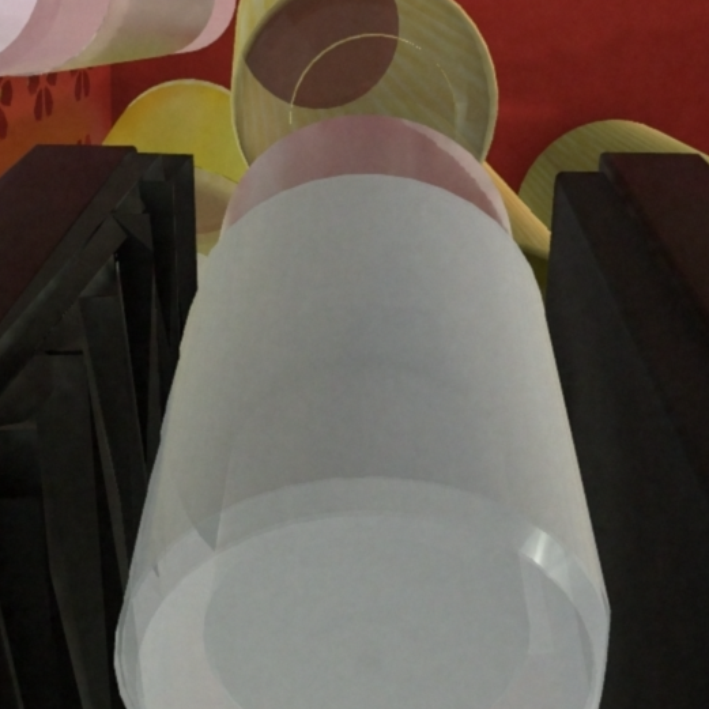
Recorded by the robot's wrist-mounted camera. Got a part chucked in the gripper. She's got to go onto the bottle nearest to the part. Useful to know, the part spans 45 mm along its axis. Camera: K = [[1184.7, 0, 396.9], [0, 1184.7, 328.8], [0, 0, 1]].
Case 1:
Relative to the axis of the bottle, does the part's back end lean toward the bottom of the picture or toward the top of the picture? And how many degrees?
11° down
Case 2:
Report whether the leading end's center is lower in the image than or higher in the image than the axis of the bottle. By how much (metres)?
0.0040 m lower
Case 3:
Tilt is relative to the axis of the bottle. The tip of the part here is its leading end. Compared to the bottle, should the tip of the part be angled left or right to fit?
Left.
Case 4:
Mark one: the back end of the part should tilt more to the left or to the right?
right
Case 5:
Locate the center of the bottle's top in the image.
(374, 121)
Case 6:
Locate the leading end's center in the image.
(366, 251)
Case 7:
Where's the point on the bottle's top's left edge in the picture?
(289, 123)
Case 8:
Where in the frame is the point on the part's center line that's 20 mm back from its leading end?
(366, 393)
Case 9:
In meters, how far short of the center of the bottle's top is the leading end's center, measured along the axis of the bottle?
Can't tell exactly from nearly end-on: probably 0.0250 to 0.0390 m. A side view would settle it.
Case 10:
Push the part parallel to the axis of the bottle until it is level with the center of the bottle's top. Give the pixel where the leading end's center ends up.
(333, 159)
